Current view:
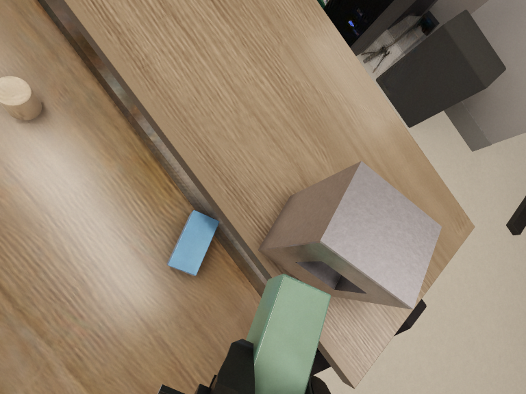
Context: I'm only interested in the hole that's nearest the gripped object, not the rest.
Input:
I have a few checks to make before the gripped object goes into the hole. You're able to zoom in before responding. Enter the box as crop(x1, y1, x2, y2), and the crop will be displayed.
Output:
crop(190, 124, 460, 394)
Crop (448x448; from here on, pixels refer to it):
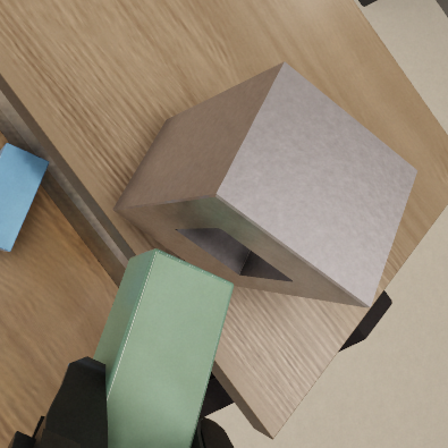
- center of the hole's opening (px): (230, 253)
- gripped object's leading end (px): (179, 268)
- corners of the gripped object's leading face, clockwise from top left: (130, 256), (155, 246), (236, 283), (199, 287)
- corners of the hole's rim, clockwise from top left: (174, 229), (219, 227), (295, 282), (239, 275)
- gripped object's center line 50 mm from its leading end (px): (131, 421)
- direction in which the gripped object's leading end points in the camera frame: [0.35, -0.83, 0.43]
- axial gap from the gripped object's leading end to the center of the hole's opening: 13.1 mm
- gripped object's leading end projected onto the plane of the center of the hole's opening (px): (196, 237)
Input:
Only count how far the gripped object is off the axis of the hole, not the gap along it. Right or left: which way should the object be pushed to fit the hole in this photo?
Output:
It should be pushed to the right.
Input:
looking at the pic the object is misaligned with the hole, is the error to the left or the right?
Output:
to the left
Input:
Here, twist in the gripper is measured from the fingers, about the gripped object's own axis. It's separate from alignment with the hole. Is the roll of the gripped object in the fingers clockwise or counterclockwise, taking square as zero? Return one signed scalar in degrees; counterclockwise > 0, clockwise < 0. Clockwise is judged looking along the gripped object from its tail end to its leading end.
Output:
0
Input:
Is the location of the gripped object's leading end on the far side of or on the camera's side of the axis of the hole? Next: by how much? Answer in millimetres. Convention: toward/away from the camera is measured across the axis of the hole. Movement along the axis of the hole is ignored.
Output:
far side, 2.2 mm
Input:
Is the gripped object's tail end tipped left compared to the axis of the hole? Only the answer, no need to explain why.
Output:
no
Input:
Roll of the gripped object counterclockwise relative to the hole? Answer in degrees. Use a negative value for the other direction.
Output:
8
